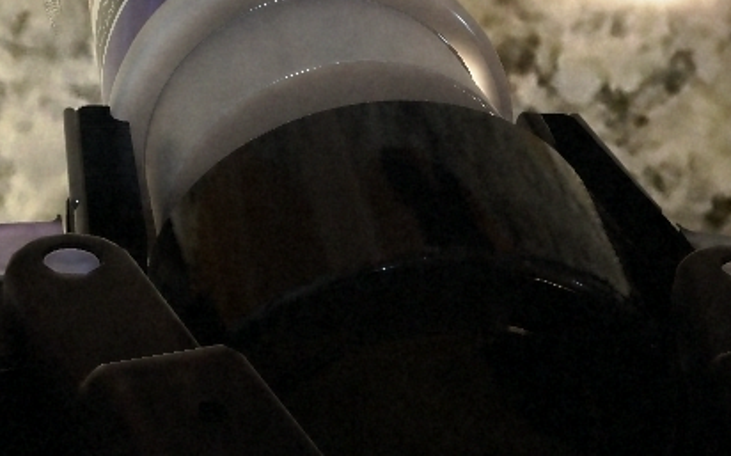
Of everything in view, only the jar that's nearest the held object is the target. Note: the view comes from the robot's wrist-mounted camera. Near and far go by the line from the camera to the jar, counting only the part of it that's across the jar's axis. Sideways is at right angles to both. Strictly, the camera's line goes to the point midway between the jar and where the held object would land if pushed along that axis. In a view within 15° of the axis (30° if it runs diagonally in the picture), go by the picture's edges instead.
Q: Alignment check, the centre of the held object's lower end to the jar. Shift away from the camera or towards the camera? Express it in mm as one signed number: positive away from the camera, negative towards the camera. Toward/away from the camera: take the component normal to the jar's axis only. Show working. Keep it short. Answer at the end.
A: Leading end at (370, 282), jar at (349, 234)
Gap along the axis ≈ 6.2 mm
Pushed straight on, it lands at (356, 250)
Its miss has a component of 18.1 px away from the camera
Scale that way ≈ 8.39 px/mm
Offset = 18.1 / 8.39 = 2.2 mm
=> -2.2

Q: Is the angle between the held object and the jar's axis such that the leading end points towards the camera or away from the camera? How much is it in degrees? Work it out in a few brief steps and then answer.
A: Leading end at (370, 282)
20 mm back along its center line: (417, 441)
If it were straight, that would be at (425, 405)
The difference has a component of 33.0 px away from the camera
At about 9.45 px/mm, that's 33.0 / 9.45 = 3.5 mm
Its back end leans asin(3.5 / 20) = 10° that way, so its leading end points towards the camera
=> towards, 10°

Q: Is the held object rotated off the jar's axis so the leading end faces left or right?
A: right

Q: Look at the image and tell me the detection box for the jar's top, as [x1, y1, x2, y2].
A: [161, 60, 538, 393]

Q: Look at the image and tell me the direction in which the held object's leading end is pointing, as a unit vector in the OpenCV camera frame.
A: [-0.01, -0.54, 0.84]
